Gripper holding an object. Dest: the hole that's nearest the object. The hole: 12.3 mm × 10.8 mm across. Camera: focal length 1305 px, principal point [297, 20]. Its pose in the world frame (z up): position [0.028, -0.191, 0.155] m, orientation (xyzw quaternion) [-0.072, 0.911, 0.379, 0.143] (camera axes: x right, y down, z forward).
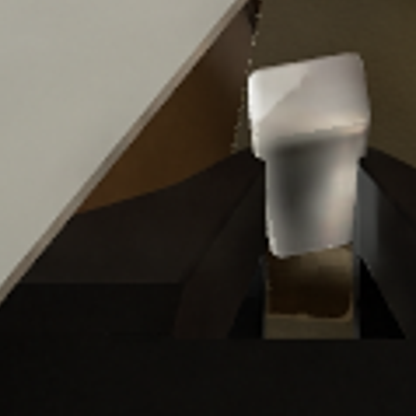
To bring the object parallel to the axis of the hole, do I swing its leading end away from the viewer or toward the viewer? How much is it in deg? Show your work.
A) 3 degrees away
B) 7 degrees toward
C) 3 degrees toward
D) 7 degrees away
Leading end at [305, 223]
20 mm back along its center line: [305, 129]
If it were straight, that would be at [303, 112]
The difference has a component of 16.3 px toward the viewer
At about 7.0 px/mm, that's 16.3 / 7.0 = 2.3 mm
Its rear end leans asin(2.3 / 20) = 7° that way, so its leading end points away from the viewer
Answer: B
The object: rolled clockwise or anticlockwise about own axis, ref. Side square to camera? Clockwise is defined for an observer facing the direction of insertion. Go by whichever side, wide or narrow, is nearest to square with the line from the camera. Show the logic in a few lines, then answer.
Across its leading end, its midline runs from [267, 226] to [344, 219]
Square to the camera, that would run from [267, 223] to [344, 222]
So it's rolled about 6° anticlockwise
Answer: anticlockwise
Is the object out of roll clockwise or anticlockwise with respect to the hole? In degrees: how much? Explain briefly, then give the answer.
Across its leading end, its midline runs from [267, 226] to [344, 219]
Matched to the hole, that would run from [267, 219] to [344, 226]
So it's rolled about 12° anticlockwise
Answer: anticlockwise, 12 degrees
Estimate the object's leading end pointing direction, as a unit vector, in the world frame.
[0.00, 0.99, -0.11]
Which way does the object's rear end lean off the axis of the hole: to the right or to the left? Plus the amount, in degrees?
0 degrees
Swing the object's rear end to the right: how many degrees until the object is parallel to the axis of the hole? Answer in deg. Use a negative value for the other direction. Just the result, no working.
0
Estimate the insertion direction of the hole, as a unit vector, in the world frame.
[-0.04, 1.00, 0.00]
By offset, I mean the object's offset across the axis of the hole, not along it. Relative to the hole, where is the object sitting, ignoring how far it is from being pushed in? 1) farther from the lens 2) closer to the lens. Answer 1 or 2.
2
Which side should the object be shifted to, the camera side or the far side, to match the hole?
The far side, 3.3 mm.
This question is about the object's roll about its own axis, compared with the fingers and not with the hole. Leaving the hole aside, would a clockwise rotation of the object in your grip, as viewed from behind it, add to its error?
No
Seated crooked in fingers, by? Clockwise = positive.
-6°
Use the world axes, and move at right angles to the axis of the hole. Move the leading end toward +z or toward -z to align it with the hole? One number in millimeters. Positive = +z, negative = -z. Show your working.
Move to the right ≈ -0.2 mm, along [-0.94, -0.04, -0.33]
Move away from the viewer ≈ 3.3 mm, along [0.33, 0.01, -0.94]
z: -0.2 × -0.33 + 3.3 × -0.94 = -3.0 mm
Answer: -3.0
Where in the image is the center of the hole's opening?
[305, 280]
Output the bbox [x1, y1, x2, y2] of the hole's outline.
[253, 242, 355, 320]
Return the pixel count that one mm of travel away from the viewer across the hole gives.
6.5
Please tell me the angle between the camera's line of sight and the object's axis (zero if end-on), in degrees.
30 degrees
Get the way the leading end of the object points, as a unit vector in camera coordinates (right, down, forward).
[0.01, 0.62, 0.78]
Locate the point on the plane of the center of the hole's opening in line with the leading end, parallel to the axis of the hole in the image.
[307, 302]
